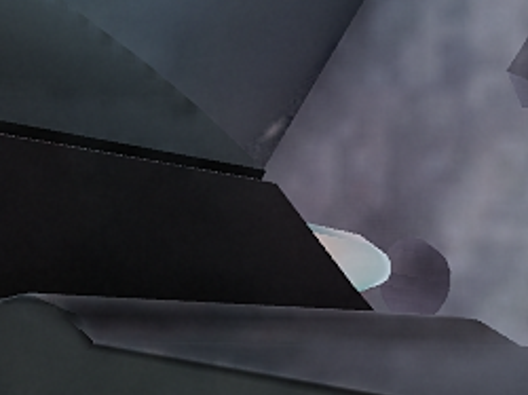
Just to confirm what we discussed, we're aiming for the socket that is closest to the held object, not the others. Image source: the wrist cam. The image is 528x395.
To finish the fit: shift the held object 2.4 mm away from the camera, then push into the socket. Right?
Not yet. That move goes the wrong way. Swing the held object's tail end 4° towards the camera, pivoting on its leading end. Move the held object 2.4 mm towards the camera. Then push it straight in.

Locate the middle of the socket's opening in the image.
(414, 278)

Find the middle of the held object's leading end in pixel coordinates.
(379, 267)

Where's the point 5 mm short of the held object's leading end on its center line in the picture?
(353, 262)

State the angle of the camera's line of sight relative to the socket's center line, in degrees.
35

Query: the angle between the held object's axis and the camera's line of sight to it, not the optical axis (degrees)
41

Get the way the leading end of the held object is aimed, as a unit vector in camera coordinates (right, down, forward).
[0.78, 0.29, 0.55]

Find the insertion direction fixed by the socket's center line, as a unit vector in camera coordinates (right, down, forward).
[0.74, 0.30, 0.61]

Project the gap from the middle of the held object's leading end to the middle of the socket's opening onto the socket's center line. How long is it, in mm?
4.5 mm

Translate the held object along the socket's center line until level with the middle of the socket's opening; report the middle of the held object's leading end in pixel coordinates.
(399, 271)
